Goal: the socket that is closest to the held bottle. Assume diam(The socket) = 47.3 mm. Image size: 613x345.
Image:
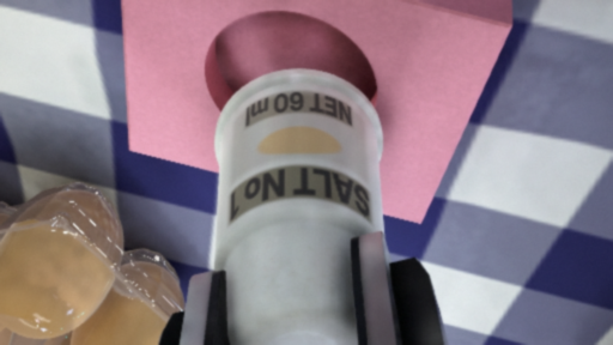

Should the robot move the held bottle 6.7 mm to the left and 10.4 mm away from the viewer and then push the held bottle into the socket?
Not yet. That move goes the wrong way. Swing the held bottle's rear end 9° to the left and 12° away from the viewer, pivoting on its leading end. Move the held bottle 6.7 mm to the left and 10.4 mm toward the viewer. Then guide it straight in.
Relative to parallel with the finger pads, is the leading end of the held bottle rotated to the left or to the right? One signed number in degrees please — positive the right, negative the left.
0
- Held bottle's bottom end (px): (298, 141)
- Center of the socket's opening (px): (289, 87)
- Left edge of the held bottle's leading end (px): (216, 123)
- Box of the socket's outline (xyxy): [204, 10, 377, 151]
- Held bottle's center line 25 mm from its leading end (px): (299, 199)
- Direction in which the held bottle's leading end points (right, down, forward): [-0.02, -0.60, 0.80]
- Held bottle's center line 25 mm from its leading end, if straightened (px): (279, 209)
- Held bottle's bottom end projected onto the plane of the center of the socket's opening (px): (304, 121)
